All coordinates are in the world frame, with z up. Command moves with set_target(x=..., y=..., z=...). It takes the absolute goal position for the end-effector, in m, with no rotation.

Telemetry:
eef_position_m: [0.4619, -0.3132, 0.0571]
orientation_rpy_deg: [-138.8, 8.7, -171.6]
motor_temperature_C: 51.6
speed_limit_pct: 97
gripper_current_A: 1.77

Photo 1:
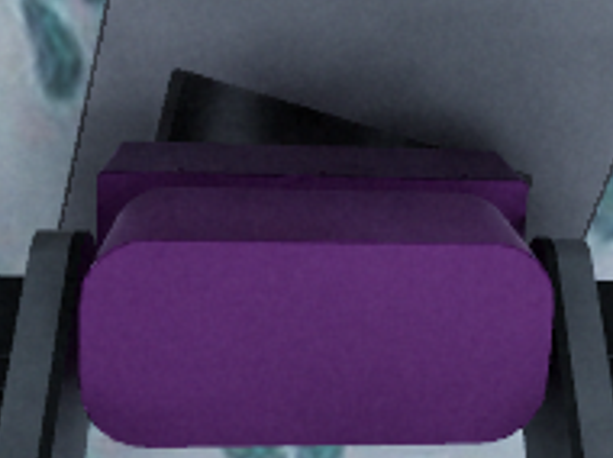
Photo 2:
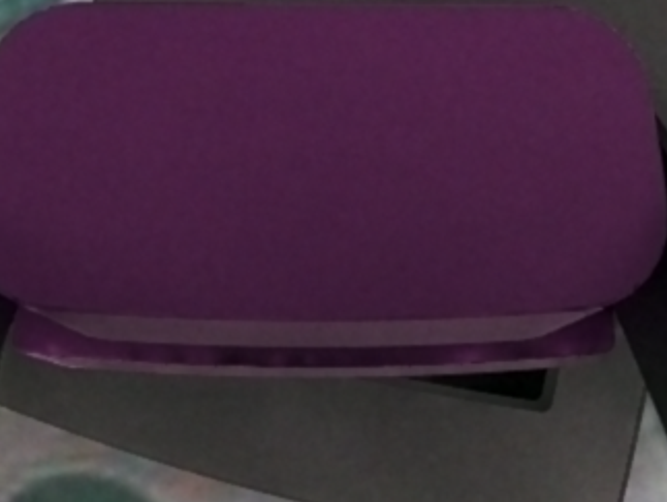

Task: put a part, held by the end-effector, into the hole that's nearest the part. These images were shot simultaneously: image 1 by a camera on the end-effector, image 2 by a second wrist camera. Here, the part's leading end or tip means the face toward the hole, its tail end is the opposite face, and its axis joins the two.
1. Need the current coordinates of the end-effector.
[0.4619, -0.3132, 0.0571]
